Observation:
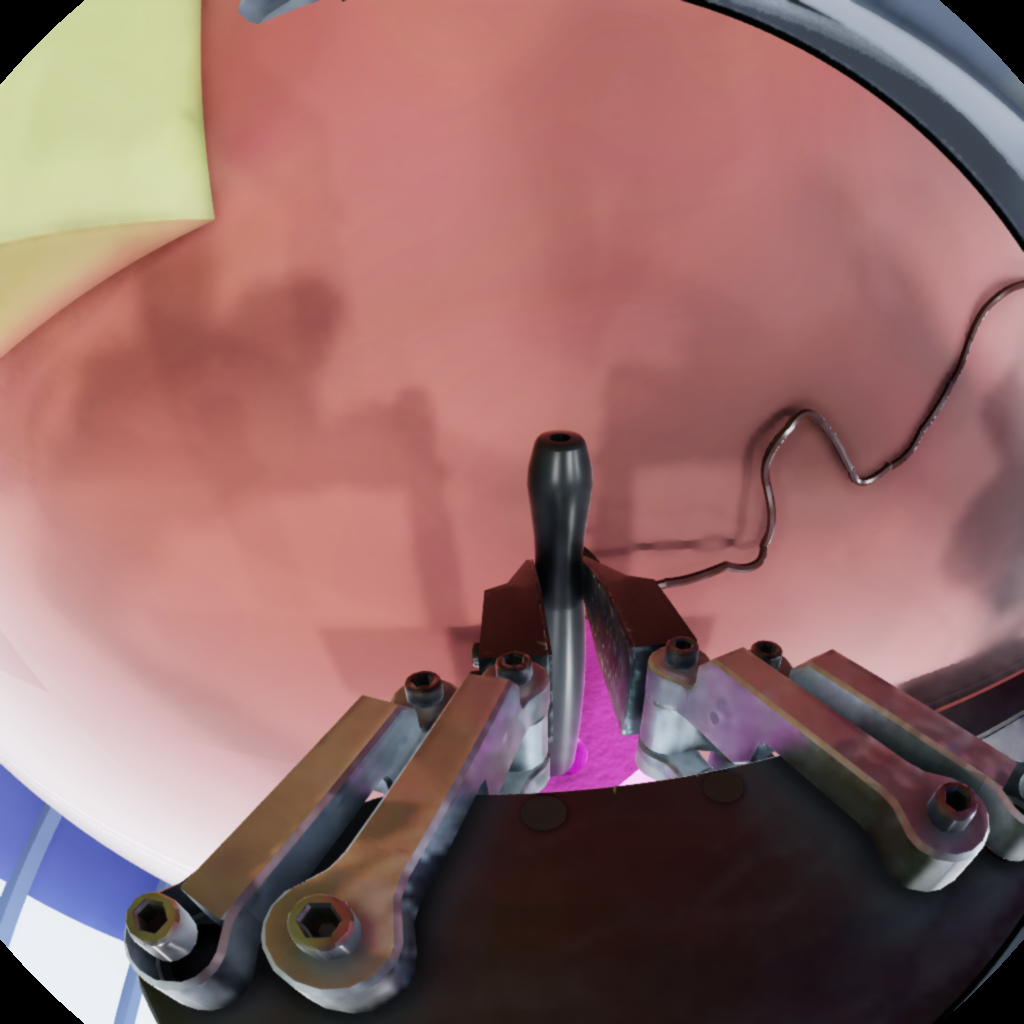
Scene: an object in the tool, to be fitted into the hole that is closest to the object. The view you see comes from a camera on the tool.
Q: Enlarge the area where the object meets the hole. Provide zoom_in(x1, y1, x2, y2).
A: zoom_in(470, 630, 670, 830)
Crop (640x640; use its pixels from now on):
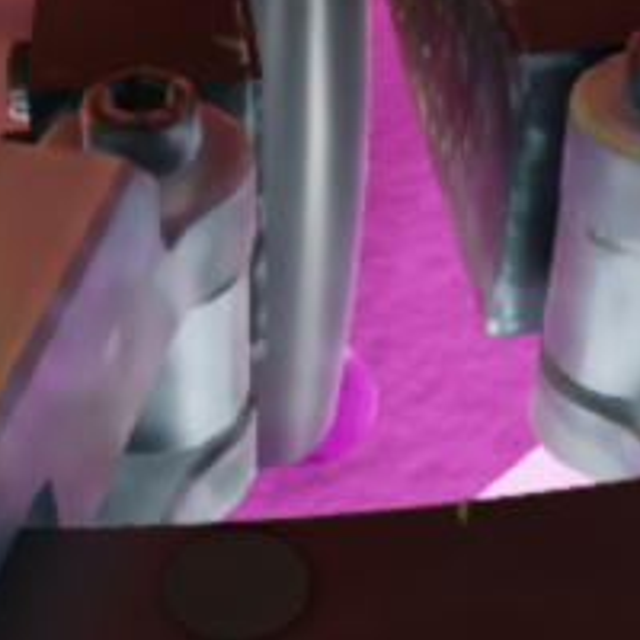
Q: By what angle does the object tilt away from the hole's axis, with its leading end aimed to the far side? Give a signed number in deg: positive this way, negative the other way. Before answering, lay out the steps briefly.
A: Leading end at (261, 409)
50 mm back along its center line: (269, 199)
If it were straight, that would be at (265, 199)
The difference has a component of 0.4 px to the far side
At about 7.27 px/mm, that's 0.4 / 7.27 = 0.1 mm
Its rear end leans asin(0.1 / 50) = 0° that way
Answer: 0
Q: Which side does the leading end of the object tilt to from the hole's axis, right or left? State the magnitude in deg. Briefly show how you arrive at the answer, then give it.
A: Leading end at (261, 409)
50 mm back along its center line: (269, 199)
If it were straight, that would be at (265, 199)
The difference has a component of 4.0 px right
At about 9.19 px/mm, that's 4.0 / 9.19 = 0.4 mm
Its rear end leans asin(0.4 / 50) = 0° that way
Answer: 0 degrees
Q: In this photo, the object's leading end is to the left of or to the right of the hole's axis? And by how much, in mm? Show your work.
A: Leading end at (261, 409), hole at (298, 397)
Gap along the axis ≈ 3.5 mm
Pushed straight in, it lands at (261, 420)
Its miss has a component of 36.3 px left
Scale that way ≈ 7.32 px/mm
Offset = 36.3 / 7.32 = 5.0 mm
Answer: 5.0 mm left
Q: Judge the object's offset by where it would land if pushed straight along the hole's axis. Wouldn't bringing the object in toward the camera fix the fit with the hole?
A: No
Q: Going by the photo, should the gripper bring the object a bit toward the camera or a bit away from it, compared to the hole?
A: A bit away from the camera, 3.9 mm.
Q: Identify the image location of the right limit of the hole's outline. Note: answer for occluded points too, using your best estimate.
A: (378, 398)
